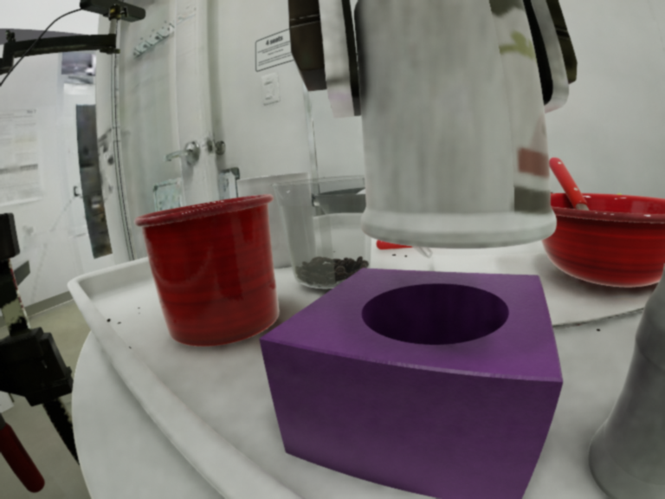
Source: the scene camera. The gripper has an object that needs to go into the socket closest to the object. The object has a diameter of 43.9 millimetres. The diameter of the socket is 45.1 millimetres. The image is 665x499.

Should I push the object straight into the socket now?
Not yet. Shift the object 6.3 mm left and 19.4 mm away from the camera. Then guide it straight in.

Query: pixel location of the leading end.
(458, 227)

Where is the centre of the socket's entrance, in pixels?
(435, 308)

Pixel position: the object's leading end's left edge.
(364, 228)

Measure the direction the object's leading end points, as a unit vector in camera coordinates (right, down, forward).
[0.08, 0.97, 0.22]

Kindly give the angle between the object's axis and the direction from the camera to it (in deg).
80 degrees

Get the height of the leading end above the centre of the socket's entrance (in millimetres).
27.9 mm

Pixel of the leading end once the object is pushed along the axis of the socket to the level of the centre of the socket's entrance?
(456, 338)
